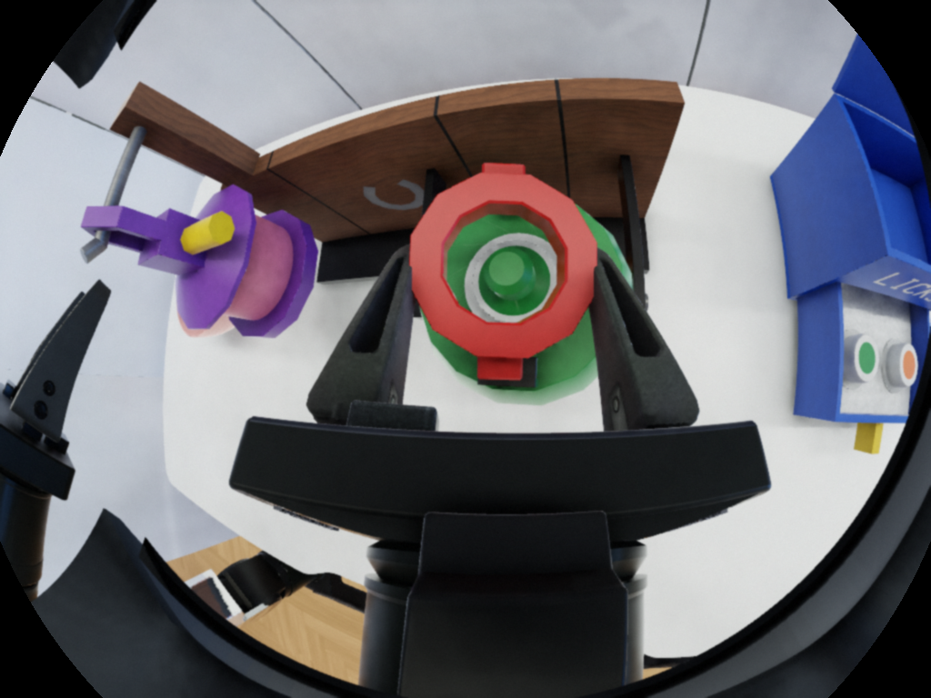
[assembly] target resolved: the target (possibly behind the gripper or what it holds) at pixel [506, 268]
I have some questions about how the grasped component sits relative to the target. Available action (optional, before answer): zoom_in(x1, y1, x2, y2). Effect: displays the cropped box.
zoom_in(320, 70, 650, 400)
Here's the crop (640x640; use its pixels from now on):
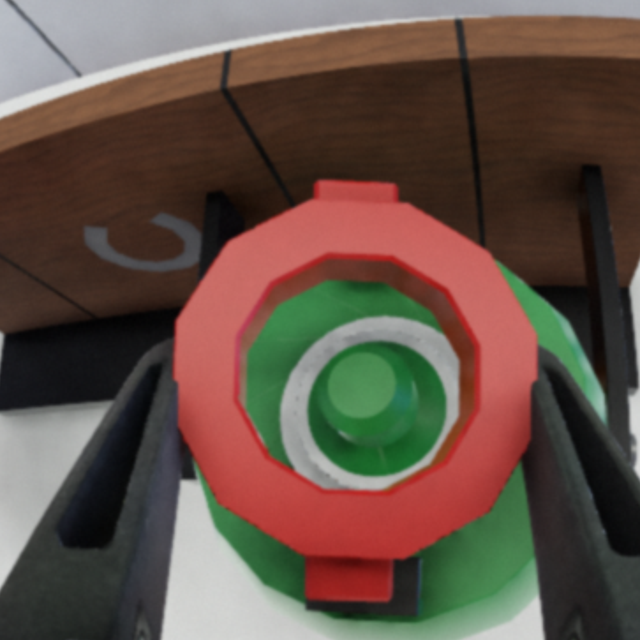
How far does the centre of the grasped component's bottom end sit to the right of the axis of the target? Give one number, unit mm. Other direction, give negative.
0
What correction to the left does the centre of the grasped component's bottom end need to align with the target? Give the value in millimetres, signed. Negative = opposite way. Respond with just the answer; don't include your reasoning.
0
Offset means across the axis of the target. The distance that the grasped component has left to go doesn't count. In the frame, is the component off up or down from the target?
down
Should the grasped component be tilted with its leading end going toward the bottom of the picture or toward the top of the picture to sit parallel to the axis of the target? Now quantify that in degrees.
down, 9°
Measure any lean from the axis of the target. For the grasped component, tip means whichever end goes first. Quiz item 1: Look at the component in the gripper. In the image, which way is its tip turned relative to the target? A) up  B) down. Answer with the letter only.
A
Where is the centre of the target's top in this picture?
[361, 384]
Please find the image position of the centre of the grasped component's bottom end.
[353, 383]
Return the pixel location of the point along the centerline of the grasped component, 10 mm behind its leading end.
[357, 374]
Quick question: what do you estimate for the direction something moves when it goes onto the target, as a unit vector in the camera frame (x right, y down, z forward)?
[0.30, 0.07, 0.95]
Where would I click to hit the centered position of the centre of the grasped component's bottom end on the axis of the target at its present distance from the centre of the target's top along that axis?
[351, 368]
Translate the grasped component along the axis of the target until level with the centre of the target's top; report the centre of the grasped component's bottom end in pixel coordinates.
[363, 398]
